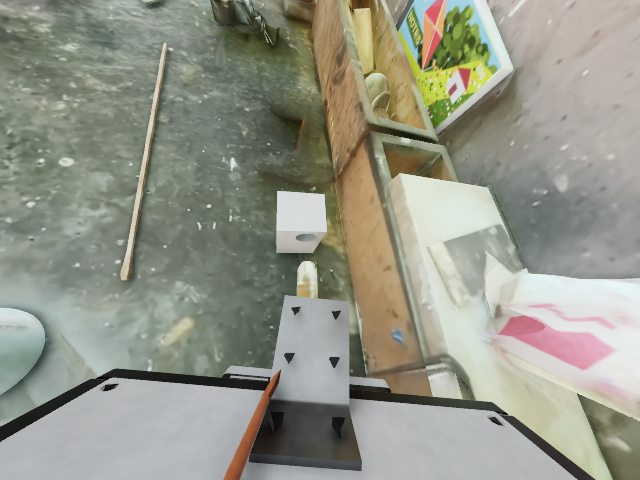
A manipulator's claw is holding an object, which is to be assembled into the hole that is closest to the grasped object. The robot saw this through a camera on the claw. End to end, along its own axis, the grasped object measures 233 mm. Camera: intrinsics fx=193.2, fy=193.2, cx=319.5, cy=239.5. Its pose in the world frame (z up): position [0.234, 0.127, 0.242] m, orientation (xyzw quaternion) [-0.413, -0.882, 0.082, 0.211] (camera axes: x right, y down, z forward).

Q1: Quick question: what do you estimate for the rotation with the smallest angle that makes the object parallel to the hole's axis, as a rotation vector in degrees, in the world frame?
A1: [1, -1, 1]

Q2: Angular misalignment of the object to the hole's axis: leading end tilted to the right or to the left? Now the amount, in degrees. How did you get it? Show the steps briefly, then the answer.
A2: Leading end at [307, 262]
20 mm back along its center line: [307, 283]
If it were straight, that would be at [307, 283]
The difference has a component of 0.5 px to the left
At about 1.08 px/mm, that's 0.5 / 1.08 = 0.5 mm
Its back end leans asin(0.5 / 20) = 1° that way, so its leading end points to the right
So: Right, 1 degree

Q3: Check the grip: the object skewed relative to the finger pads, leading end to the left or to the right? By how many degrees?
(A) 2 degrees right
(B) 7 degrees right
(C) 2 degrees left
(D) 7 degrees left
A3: D

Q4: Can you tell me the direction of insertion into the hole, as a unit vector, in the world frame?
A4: [-0.77, -0.64, 0.00]

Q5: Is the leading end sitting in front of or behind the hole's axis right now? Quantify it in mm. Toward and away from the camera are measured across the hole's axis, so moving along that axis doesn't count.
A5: Hard to tell from this view: probably between 11.0 mm in front and 2.0 mm behind. A closer look or another angle would help.
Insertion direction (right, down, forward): [-0.05, -0.95, 0.32]
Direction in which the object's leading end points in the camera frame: [-0.02, -0.95, 0.31]
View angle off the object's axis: 78 degrees
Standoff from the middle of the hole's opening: 26.0 mm
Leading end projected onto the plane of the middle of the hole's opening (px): [306, 236]
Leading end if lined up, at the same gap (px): [307, 263]
